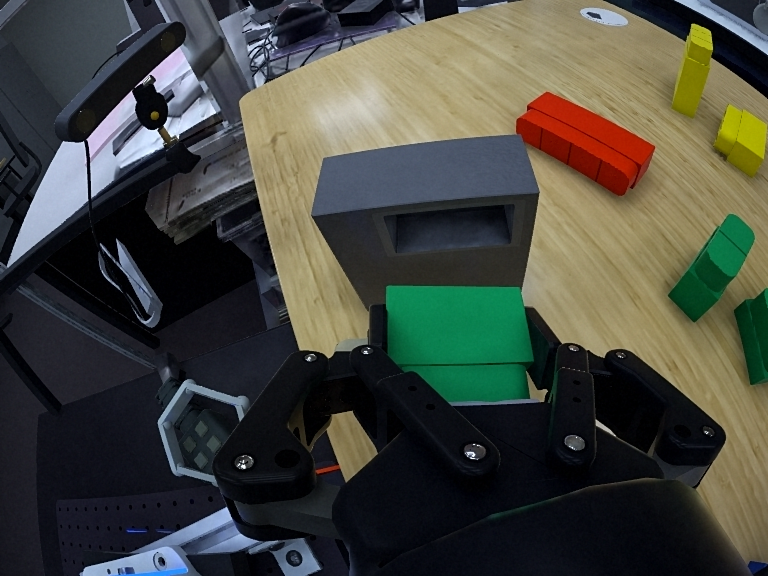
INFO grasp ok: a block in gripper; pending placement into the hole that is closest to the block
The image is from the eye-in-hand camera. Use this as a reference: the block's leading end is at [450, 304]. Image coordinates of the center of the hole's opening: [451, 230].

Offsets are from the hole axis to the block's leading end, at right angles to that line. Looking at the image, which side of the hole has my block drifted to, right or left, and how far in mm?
Left, 3 mm

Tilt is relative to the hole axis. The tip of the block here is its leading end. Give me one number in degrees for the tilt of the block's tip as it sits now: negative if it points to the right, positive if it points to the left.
+2.6°

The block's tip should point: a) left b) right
b

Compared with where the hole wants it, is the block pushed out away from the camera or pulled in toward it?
Pushed out

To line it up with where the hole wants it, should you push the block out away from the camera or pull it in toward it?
Pull in

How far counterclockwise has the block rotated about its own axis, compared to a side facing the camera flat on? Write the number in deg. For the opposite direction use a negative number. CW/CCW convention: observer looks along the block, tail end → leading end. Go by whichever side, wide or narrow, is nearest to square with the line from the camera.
-12.2

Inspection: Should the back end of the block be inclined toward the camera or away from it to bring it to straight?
The back end should be inclined 4.2° away from the camera.

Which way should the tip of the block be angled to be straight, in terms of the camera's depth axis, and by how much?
Toward the camera, 4.2°

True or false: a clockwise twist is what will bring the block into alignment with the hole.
False
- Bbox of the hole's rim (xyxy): [382, 203, 514, 253]
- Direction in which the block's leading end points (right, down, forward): [0.01, -0.83, 0.56]
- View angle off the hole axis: 51.9 deg
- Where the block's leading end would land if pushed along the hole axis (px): [446, 242]
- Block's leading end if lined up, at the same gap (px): [455, 293]
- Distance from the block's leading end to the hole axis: 11 mm
